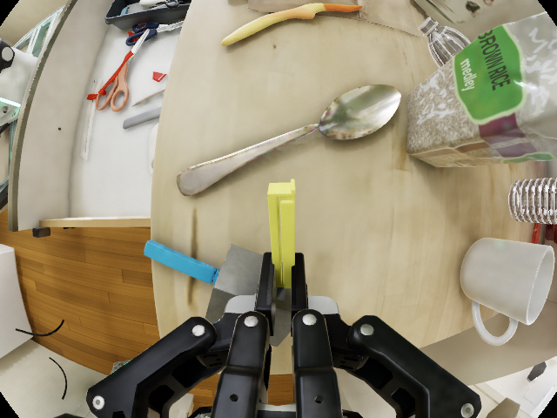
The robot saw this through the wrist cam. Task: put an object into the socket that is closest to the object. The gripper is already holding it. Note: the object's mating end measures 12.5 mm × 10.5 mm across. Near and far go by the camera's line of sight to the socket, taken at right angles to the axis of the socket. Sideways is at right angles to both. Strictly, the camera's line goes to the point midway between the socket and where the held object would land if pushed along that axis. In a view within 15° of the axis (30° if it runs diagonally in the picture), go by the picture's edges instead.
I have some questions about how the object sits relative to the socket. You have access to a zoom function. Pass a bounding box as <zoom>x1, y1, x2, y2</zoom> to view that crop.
<zoom>200, 210, 350, 360</zoom>
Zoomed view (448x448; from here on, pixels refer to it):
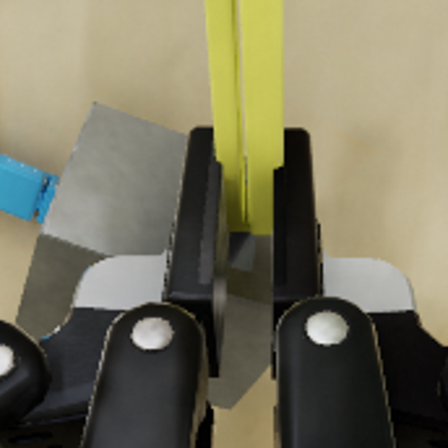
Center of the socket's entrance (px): (226, 237)
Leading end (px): (252, 215)
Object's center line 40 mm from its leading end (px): (246, 25)
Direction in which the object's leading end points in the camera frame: [0.04, 0.87, 0.50]
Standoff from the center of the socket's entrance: 9.2 mm
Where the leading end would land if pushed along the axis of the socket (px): (234, 246)
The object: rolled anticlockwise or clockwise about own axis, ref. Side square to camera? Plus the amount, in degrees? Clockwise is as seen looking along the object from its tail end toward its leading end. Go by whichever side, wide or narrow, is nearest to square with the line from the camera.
Clockwise, 2°
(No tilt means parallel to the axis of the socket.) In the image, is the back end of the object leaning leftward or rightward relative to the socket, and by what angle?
Leftward, 21°
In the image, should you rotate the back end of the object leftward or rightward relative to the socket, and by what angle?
Rightward, 21°
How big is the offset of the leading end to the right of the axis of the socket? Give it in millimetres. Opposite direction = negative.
2.1
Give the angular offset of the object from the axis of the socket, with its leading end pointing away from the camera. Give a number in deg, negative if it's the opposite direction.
9
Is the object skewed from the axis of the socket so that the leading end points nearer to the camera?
No
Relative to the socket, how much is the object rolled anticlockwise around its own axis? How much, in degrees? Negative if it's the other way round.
3
